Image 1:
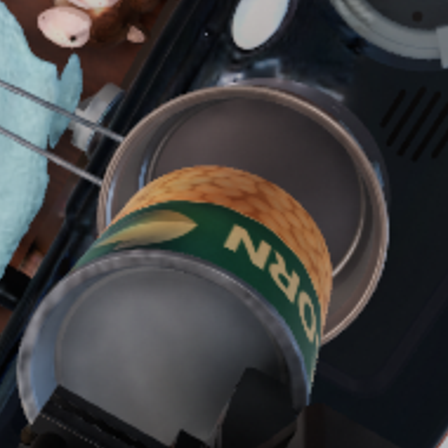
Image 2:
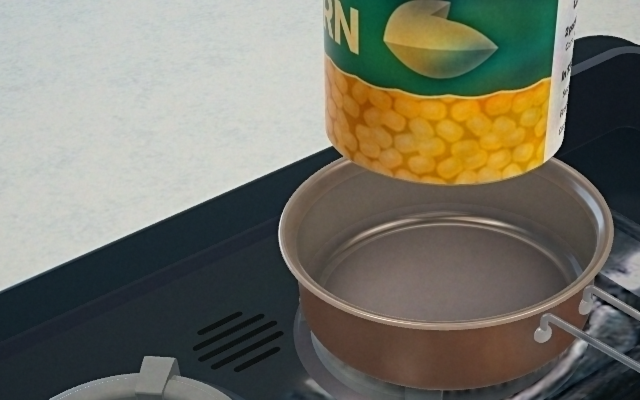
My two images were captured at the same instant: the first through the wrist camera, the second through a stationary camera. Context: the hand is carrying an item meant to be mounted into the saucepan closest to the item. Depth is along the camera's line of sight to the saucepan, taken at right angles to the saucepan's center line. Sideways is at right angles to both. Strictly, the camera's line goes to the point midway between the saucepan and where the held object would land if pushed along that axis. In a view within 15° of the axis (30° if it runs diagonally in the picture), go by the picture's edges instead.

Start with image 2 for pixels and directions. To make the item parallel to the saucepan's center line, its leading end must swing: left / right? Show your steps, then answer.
Leading end at x=443, y=127
30 mm back along its center line: x=447, y=26
If it were straight, that would be at x=441, y=29
The difference has a component of 6.8 px right
At about 3.79 px/mm, that's 6.8 / 3.79 = 1.8 mm
Its back end leans asin(1.8 / 30) = 3° that way, so its leading end points left
Final answer: Right

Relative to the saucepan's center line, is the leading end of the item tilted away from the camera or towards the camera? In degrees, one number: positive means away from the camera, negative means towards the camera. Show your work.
If it were straight, the item would be seen about 59° from end-on
It's seen about 63° from end-on
Its back end leans 63 - 59 = 4° away from the camera, so its leading end points towards the camera
Final answer: -4
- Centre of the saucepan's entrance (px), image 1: x=240, y=230
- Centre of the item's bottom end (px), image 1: x=219, y=271
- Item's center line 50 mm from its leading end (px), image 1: x=166, y=376
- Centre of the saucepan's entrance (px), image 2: x=444, y=220
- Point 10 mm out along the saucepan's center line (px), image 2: x=443, y=192
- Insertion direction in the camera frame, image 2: [0.08, 0.82, 0.56]
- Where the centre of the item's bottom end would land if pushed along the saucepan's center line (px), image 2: x=445, y=220
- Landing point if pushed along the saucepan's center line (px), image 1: x=239, y=231
